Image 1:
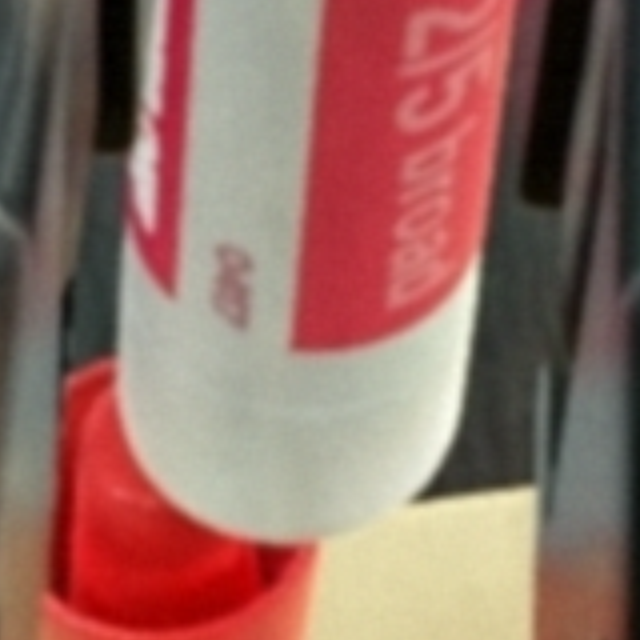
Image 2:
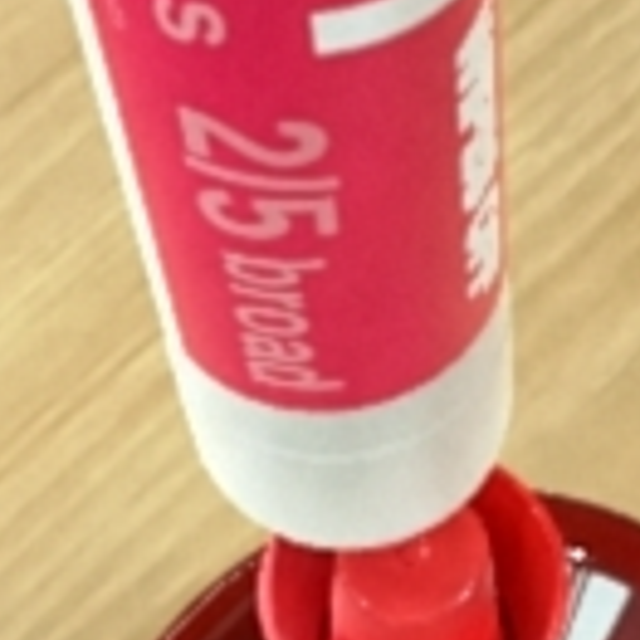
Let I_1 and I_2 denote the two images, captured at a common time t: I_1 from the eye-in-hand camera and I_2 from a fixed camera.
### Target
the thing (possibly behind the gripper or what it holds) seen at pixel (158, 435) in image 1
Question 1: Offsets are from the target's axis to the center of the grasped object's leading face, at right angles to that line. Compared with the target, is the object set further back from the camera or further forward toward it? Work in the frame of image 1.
Further forward
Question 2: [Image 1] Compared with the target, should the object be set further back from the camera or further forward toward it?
Further back
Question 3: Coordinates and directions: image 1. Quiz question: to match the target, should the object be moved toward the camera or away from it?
Away from it
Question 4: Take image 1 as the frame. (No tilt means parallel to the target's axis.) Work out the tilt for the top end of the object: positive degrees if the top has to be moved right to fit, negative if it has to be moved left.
-3°
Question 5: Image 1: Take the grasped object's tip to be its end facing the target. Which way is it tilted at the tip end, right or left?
left
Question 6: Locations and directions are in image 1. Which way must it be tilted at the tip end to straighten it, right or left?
right
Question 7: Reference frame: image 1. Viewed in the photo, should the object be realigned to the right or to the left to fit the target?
Left
